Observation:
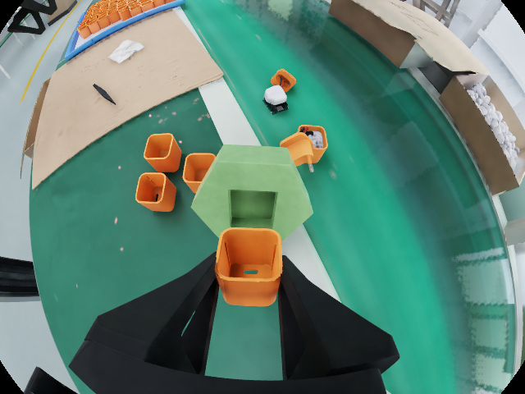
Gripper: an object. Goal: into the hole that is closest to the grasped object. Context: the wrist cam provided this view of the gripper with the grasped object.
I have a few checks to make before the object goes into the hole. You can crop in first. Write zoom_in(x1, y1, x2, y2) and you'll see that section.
zoom_in(110, 120, 310, 320)
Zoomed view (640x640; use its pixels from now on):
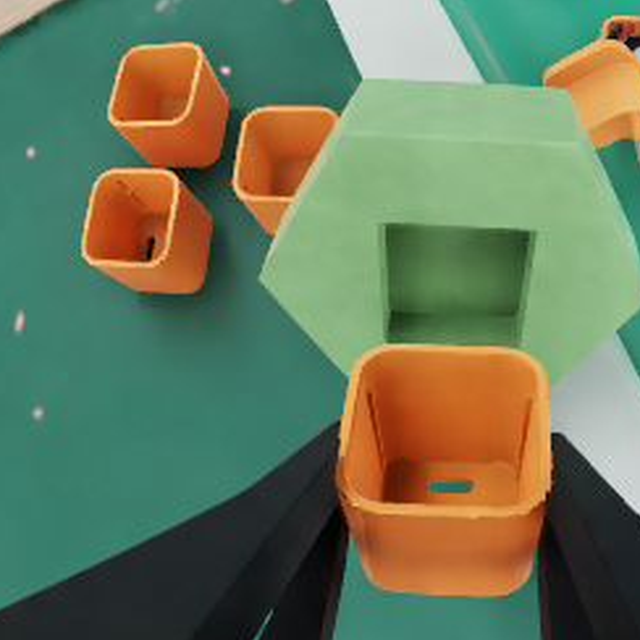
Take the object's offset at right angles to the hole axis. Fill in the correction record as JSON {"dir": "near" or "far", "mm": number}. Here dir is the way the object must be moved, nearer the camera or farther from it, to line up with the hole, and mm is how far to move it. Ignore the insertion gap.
{"dir": "far", "mm": 1.8}
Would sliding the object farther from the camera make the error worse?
No
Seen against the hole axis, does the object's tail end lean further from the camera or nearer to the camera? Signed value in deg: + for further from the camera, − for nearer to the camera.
2
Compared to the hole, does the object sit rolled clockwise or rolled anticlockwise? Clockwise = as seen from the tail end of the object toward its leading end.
anticlockwise
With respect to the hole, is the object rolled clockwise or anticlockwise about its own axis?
anticlockwise
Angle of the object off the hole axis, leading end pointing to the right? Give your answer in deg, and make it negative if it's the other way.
1
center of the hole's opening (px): (454, 291)
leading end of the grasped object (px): (451, 405)
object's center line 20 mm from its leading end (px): (446, 498)
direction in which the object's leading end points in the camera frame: [0.01, -0.64, 0.77]
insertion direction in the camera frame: [0.00, -0.62, 0.79]
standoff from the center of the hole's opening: 33.8 mm
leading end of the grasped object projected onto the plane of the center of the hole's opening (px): (457, 286)
